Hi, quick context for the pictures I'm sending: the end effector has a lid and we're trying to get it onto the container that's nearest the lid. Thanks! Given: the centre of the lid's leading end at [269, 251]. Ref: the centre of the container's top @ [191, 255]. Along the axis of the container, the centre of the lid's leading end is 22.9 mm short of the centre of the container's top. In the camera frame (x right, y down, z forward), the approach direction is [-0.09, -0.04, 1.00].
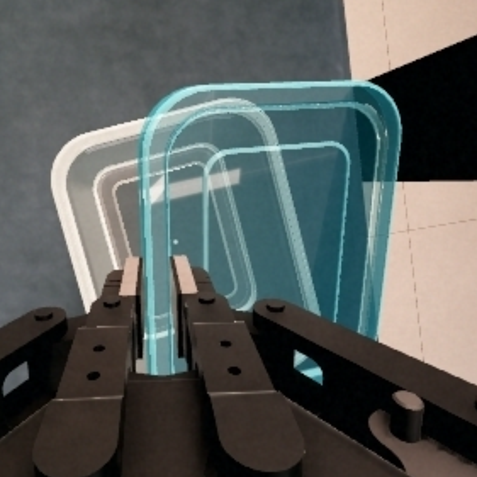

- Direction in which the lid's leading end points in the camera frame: [-0.27, -0.23, 0.93]
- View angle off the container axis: 15°
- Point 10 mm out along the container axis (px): [195, 259]
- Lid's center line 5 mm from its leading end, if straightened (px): [273, 253]
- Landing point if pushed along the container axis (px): [251, 244]
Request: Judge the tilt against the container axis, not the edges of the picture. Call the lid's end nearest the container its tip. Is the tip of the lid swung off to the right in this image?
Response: No.
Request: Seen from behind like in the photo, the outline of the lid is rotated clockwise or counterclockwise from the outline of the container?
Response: clockwise
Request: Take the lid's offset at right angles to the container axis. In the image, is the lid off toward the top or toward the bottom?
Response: Top
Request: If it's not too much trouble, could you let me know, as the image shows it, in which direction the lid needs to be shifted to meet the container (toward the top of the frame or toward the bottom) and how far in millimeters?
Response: Toward the bottom of the frame, 5 mm
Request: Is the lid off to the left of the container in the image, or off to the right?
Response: It's off to the right.
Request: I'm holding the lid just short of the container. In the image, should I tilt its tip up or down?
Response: Down
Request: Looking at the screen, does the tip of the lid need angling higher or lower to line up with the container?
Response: Lower
